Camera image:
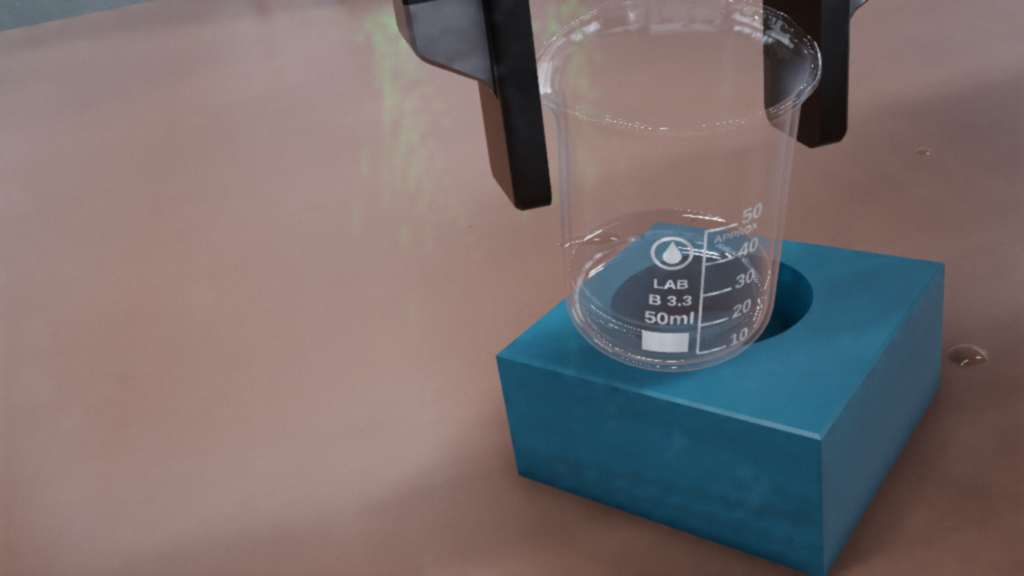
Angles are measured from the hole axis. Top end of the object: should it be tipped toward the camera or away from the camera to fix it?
away
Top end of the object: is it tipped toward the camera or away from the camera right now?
toward
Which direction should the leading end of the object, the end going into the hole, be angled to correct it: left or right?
right
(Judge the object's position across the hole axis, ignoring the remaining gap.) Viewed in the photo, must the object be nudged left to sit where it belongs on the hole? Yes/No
No
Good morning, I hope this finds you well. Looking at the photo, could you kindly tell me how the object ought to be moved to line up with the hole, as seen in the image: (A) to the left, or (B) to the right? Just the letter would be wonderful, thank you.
B
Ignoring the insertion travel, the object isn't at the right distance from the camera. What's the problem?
It's too close to the camera.
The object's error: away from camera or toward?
Toward the camera.
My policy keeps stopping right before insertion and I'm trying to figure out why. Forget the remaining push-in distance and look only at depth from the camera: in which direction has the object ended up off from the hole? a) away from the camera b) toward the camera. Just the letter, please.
b
